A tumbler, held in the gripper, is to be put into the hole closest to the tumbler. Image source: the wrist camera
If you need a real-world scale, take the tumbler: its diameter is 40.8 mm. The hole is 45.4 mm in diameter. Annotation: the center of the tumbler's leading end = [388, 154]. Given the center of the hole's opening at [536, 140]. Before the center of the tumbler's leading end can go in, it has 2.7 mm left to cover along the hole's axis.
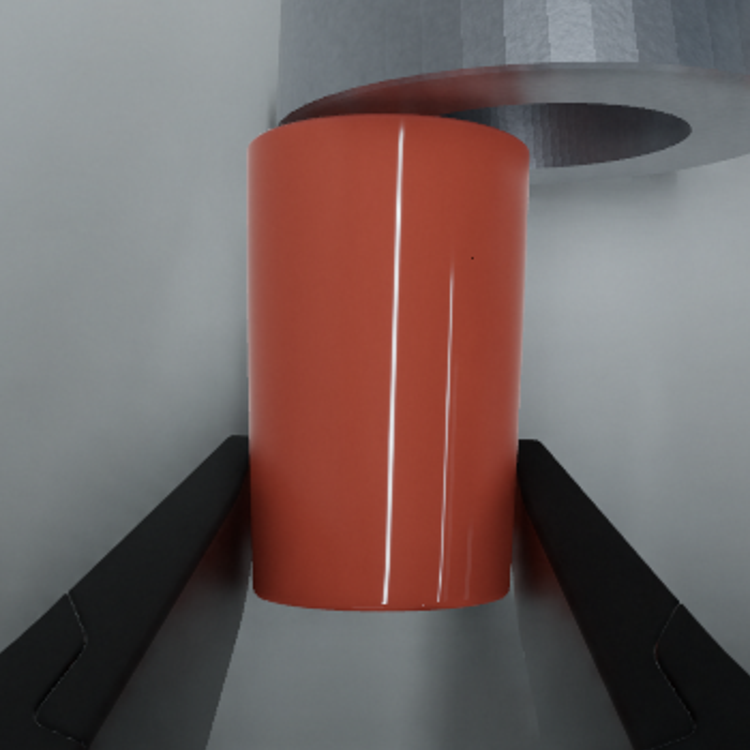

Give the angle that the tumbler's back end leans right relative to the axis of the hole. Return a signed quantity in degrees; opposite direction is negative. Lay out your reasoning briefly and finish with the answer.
Leading end at [388, 154]
50 mm back along its center line: [382, 562]
If it were straight, that would be at [390, 559]
The difference has a component of 6.4 px left
At about 8.11 px/mm, that's 6.4 / 8.11 = 0.8 mm
Its back end leans asin(0.8 / 50) = 1° that way, so its leading end points right
Final answer: -1
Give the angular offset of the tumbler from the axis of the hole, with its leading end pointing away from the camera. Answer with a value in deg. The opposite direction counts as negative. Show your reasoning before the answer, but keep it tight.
If it were straight, the tumbler would be seen about 79° from end-on
It's seen about 75° from end-on
Its back end leans 79 - 75 = 4° toward the camera, so its leading end points away from the camera
Final answer: 4
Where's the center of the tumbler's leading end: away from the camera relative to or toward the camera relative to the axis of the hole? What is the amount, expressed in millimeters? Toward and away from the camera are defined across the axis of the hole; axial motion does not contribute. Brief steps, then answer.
Leading end at [388, 154], hole at [536, 140]
Gap along the axis ≈ 2.7 mm
Pushed straight in, it lands at [388, 136]
Its miss has a component of 8.3 px toward the camera
Scale that way ≈ 1.45 px/mm
Offset = 8.3 / 1.45 = 5.7 mm
Final answer: toward, 5.7 mm
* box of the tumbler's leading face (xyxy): [247, 112, 528, 187]
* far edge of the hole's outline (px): [528, 168]
